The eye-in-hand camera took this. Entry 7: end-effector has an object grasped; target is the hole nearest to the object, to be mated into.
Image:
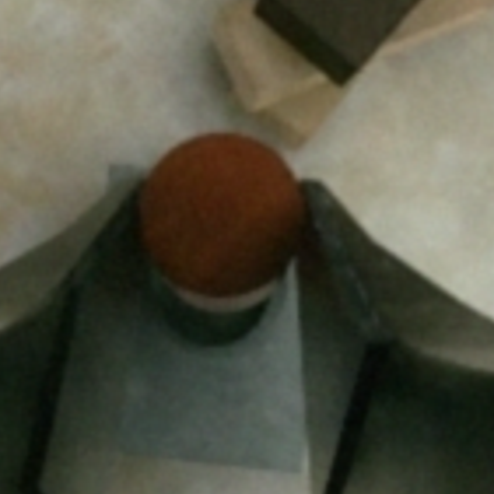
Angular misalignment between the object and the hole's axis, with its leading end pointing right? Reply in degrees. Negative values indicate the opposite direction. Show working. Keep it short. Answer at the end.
Leading end at [223, 240]
20 mm back along its center line: [222, 221]
If it were straight, that would be at [239, 229]
The difference has a component of 17.1 px left
At about 5.23 px/mm, that's 17.1 / 5.23 = 3.3 mm
Its rear end leans asin(3.3 / 20) = 9° that way, so its leading end points right
Final answer: 9

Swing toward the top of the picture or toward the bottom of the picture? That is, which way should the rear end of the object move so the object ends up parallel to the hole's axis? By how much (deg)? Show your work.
Leading end at [223, 240]
20 mm back along its center line: [222, 221]
If it were straight, that would be at [239, 229]
The difference has a component of 7.7 px toward the top of the picture
At about 5.34 px/mm, that's 7.7 / 5.34 = 1.4 mm
Its rear end leans asin(1.4 / 20) = 4° that way, so its leading end points toward the bottom of the picture
Final answer: down, 4°

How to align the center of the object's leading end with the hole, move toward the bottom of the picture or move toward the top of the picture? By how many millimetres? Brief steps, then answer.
Leading end at [223, 240], hole at [221, 277]
Gap along the axis ≈ 8.7 mm
Pushed straight in, it lands at [217, 244]
Its miss has a component of 32.0 px toward the top of the picture
Scale that way ≈ 4.55 px/mm
Offset = 32.0 / 4.55 = 7.0 mm
Final answer: down, 7.0 mm

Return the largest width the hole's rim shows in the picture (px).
142 px

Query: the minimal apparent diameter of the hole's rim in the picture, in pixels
136 px

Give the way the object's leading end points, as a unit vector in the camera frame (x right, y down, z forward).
[0.01, 0.37, 0.93]
